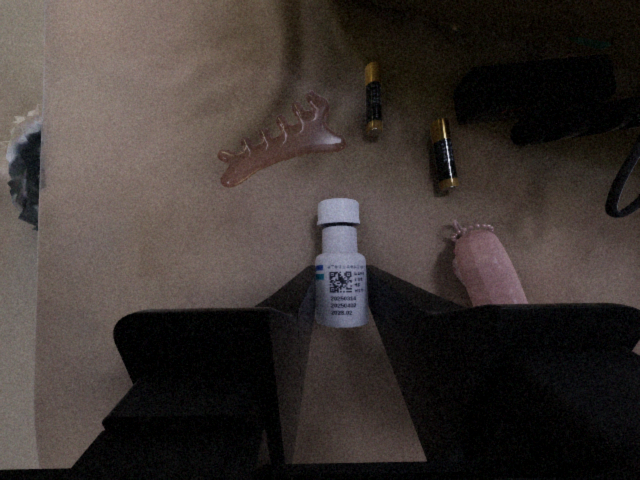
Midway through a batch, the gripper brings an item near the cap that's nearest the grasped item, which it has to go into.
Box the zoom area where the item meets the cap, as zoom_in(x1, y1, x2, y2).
zoom_in(270, 170, 450, 350)
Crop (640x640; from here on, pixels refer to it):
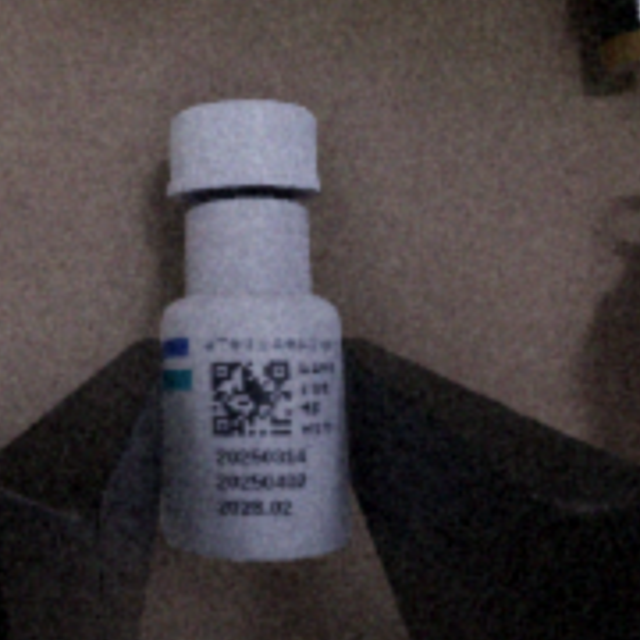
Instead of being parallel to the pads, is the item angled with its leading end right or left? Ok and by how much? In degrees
0°
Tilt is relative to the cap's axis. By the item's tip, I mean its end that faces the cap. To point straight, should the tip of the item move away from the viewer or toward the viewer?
toward
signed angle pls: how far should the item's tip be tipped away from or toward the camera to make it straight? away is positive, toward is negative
-9°
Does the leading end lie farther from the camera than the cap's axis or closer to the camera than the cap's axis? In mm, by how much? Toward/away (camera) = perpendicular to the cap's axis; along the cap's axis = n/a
Can't tell exactly from this view: probably between 16.0 mm closer and 2.0 mm farther. A closer look or another angle would help.
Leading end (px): [245, 215]
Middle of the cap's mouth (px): [243, 196]
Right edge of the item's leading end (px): [307, 213]
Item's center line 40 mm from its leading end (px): [254, 481]
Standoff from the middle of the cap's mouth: 3.6 mm
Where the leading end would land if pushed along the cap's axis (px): [245, 192]
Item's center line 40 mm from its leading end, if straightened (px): [250, 473]
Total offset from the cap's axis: 4.6 mm
